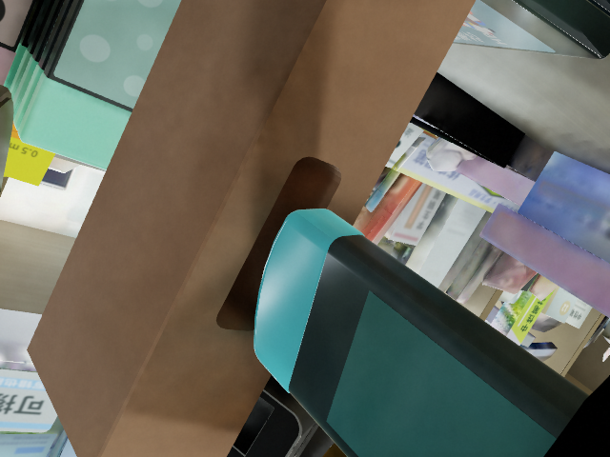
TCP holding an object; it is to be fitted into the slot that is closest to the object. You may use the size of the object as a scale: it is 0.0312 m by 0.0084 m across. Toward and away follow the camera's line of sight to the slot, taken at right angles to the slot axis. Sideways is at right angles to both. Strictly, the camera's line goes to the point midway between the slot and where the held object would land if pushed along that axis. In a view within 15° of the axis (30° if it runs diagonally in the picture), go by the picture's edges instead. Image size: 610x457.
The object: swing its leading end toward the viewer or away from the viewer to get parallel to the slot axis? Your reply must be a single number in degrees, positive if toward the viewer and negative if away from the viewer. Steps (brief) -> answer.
Leading end at [276, 273]
30 mm back along its center line: [388, 374]
If it were straight, that would be at [388, 376]
The difference has a component of 1.5 px toward the viewer
At about 3.18 px/mm, that's 1.5 / 3.18 = 0.5 mm
Its tail end leans asin(0.5 / 30) = 1° that way, so its leading end points away from the viewer
=> 1
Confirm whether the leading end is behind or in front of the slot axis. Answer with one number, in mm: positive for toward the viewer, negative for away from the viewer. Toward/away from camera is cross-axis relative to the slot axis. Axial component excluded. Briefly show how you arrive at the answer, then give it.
Leading end at [276, 273], slot at [279, 248]
Gap along the axis ≈ 0.7 mm
Pushed straight in, it lands at [274, 271]
Its miss has a component of 11.7 px away from the viewer
Scale that way ≈ 3.69 px/mm
Offset = 11.7 / 3.69 = 3.2 mm
=> -3.2
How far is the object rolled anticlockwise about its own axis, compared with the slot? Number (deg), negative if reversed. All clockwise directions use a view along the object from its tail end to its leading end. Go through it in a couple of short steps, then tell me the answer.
Across its leading end, its midline runs from [264, 320] to [289, 223]
Matched to the slot, that would run from [252, 320] to [301, 224]
So it's rolled about 16° anticlockwise
=> 16
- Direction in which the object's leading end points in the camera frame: [-0.58, -0.45, 0.68]
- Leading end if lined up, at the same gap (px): [281, 250]
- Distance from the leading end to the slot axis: 4.8 mm
